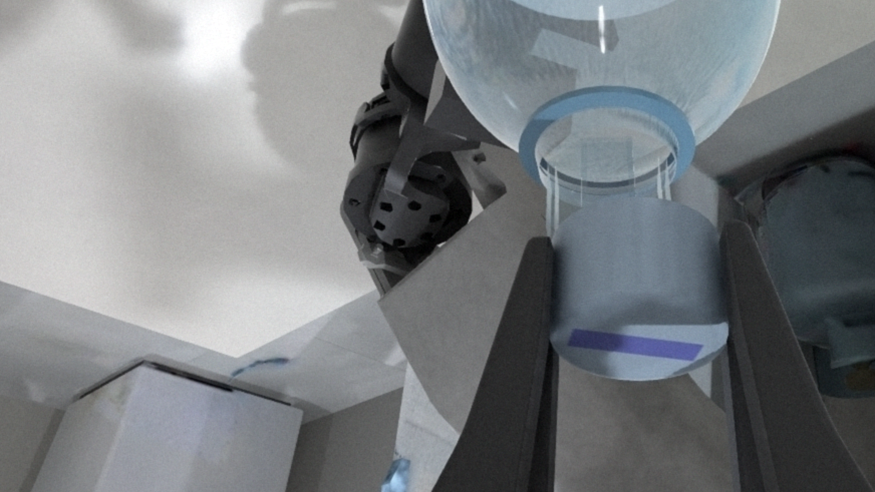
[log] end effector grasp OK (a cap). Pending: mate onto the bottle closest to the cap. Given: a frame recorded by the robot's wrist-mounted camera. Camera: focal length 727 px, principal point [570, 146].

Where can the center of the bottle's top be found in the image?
[609, 238]
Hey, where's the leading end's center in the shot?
[635, 249]
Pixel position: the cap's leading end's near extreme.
[633, 196]
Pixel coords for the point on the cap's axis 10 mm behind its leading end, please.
[637, 301]
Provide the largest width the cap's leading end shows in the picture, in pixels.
169
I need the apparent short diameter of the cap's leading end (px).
97
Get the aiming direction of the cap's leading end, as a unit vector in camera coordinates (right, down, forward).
[0.03, -0.73, 0.68]
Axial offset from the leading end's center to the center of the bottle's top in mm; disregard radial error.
2.0 mm
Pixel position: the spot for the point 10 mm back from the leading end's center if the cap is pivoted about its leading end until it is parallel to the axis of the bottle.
[638, 303]
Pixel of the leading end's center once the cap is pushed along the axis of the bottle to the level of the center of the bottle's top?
[634, 239]
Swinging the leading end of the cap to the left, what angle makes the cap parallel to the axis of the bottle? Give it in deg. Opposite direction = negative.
1
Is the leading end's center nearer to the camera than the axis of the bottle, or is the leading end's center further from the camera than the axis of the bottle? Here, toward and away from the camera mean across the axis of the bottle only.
further
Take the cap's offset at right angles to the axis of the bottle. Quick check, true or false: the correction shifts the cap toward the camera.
True
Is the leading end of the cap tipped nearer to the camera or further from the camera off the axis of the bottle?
further
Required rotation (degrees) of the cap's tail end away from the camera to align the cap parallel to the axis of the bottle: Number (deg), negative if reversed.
4
